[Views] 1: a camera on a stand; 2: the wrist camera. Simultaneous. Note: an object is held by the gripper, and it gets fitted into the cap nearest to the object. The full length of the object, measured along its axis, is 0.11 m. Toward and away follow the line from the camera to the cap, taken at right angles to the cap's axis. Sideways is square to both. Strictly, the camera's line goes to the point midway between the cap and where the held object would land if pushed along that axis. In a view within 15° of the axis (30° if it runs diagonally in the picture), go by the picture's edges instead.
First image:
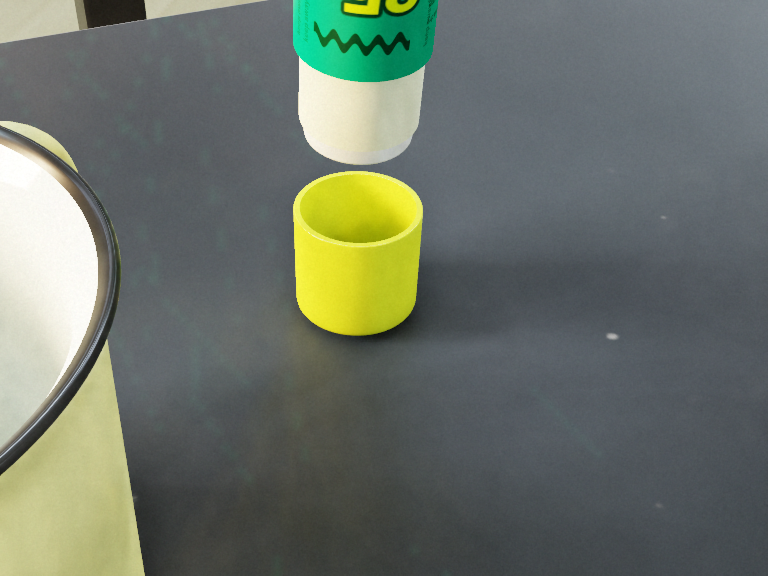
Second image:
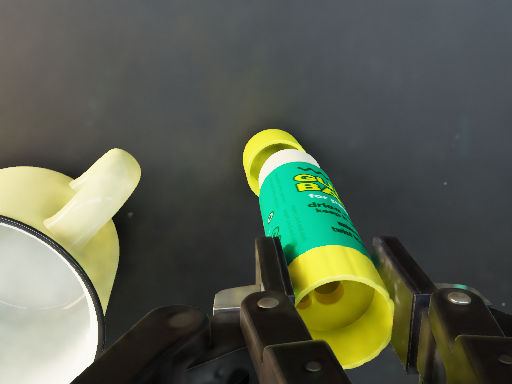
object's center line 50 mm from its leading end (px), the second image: [306, 225]
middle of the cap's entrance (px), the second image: [279, 172]
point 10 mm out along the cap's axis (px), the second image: [282, 178]
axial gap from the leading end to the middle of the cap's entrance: 18 mm

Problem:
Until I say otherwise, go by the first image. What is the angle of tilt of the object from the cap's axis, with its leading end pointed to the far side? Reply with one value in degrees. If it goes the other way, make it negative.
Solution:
5

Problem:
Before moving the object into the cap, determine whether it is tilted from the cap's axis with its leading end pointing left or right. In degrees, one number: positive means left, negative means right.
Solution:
2

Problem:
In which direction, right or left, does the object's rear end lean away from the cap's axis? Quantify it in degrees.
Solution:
right, 2°
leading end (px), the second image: [288, 175]
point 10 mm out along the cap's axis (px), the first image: [359, 172]
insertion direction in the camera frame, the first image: [-0.03, 0.76, 0.65]
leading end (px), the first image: [358, 132]
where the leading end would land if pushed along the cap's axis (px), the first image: [356, 197]

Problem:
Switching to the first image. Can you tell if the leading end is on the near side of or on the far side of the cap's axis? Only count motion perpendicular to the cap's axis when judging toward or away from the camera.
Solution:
far side

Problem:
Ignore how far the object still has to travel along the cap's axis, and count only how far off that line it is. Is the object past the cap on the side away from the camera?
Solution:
Yes
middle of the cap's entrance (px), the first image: [358, 207]
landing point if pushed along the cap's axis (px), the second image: [283, 165]

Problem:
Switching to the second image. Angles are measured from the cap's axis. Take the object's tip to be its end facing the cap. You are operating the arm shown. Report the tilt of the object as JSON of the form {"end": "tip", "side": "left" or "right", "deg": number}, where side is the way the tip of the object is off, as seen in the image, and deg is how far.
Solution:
{"end": "tip", "side": "right", "deg": 3}

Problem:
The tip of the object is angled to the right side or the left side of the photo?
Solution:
It is angled to the right side.

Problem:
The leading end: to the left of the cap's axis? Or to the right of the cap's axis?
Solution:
right

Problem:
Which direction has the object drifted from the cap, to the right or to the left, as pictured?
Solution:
It has drifted to the right.
